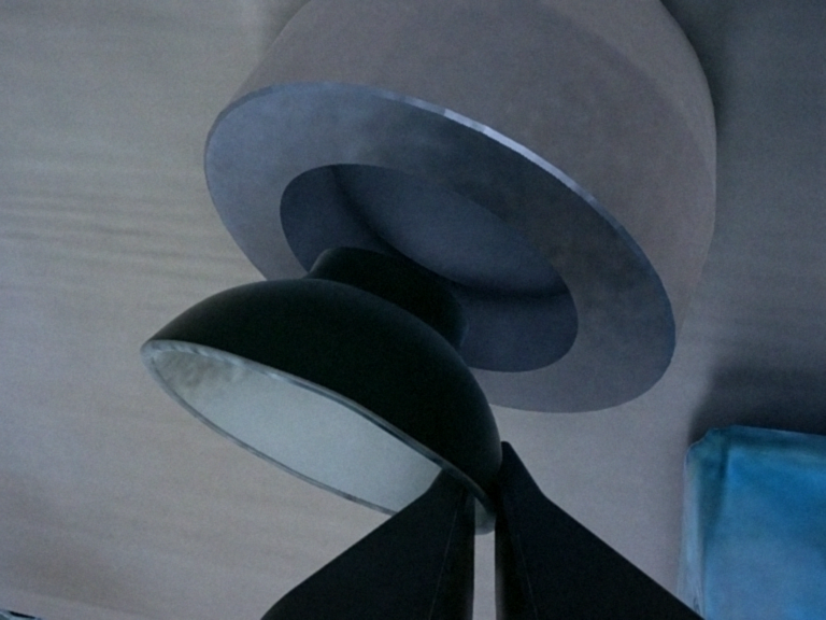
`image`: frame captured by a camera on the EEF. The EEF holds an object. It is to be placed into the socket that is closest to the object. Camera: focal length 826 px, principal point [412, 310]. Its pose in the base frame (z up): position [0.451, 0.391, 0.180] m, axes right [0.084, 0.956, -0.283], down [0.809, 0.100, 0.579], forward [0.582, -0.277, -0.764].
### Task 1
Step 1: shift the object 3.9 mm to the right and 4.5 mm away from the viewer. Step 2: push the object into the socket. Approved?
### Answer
Not yet. That move goes the wrong way. Tilt the object's rear end 3° toward the viewer, pivoting on its leading end. Shift the object 3.9 mm to the right and 4.5 mm toward the viewer. Then guide it straight in.
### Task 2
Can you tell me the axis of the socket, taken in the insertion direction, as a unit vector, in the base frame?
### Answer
[-0.35, 0.19, -0.92]
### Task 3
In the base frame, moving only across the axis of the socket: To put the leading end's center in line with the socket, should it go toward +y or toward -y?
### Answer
+y
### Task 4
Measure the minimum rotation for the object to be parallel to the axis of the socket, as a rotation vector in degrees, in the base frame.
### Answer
[0, -4, -1]
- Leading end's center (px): [391, 297]
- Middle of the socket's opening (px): [422, 280]
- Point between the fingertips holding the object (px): [487, 471]
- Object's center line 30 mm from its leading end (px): [326, 427]
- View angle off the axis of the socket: 61°
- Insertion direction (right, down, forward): [0.42, -0.79, 0.44]
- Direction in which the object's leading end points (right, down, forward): [0.40, -0.83, 0.39]
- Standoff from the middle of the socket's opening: 4.4 mm
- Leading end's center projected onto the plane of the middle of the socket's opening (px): [400, 280]
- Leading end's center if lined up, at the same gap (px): [413, 297]
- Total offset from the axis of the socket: 6.0 mm
